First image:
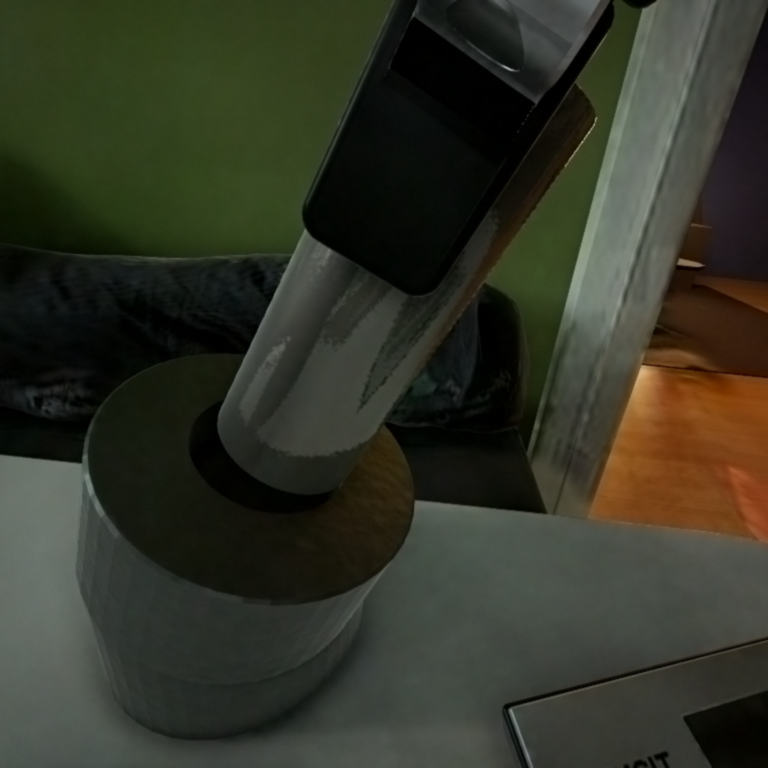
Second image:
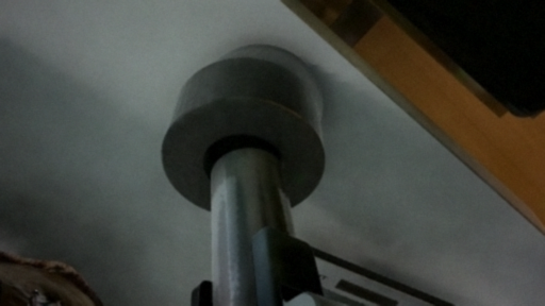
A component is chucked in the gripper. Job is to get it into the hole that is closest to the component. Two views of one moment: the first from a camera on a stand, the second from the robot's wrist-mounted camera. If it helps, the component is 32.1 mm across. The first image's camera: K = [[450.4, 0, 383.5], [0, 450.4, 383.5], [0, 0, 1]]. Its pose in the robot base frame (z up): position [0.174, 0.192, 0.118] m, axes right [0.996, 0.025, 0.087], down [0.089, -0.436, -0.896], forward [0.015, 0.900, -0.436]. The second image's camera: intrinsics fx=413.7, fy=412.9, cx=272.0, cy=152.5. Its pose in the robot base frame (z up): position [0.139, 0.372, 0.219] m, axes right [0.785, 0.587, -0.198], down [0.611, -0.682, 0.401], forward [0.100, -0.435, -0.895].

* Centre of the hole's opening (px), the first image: (272, 447)
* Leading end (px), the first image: (287, 439)
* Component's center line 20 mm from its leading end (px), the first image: (325, 373)
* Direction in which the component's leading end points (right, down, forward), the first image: [-0.50, 0.75, 0.44]
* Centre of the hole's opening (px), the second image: (243, 166)
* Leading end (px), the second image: (247, 174)
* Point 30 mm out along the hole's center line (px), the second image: (239, 217)
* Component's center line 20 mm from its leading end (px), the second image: (251, 208)
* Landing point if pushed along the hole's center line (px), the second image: (247, 168)
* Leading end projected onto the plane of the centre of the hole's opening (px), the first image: (282, 451)
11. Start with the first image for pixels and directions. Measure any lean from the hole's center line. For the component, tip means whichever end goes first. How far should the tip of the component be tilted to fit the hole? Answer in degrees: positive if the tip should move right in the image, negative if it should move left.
+6°
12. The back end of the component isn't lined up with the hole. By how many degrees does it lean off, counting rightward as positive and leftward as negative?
+6°
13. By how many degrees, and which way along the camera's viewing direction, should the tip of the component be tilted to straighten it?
4° away from the camera
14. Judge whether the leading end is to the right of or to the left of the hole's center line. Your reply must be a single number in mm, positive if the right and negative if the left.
2
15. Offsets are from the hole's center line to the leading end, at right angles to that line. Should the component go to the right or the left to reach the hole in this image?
The left
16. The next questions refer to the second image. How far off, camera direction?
1 mm too far from the camera.
